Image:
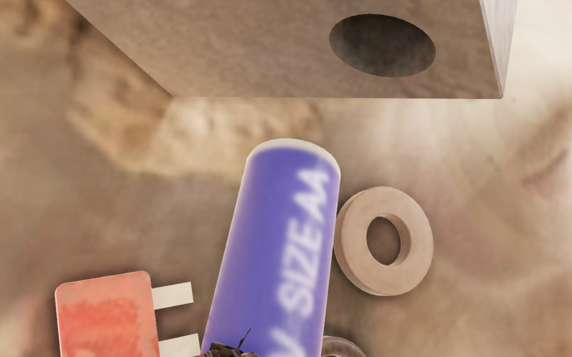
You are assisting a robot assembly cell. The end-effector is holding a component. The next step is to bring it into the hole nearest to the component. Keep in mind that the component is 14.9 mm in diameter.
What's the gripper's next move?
Swing the component's rear end 5 degrees left and 17 degrees away from the camera, pivoting on its leading end. Shift the component 8 mm right and 13 mm towards the camera. Then slide it straight in.
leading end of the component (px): (294, 160)
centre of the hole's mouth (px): (381, 48)
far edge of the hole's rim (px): (371, 74)
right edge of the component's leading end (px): (337, 168)
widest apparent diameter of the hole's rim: 108 px
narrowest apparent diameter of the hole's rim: 61 px
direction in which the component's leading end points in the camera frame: [0.15, -0.78, 0.61]
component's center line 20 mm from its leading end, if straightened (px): (260, 282)
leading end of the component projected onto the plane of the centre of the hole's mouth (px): (318, 77)
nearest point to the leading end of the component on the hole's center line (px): (358, 142)
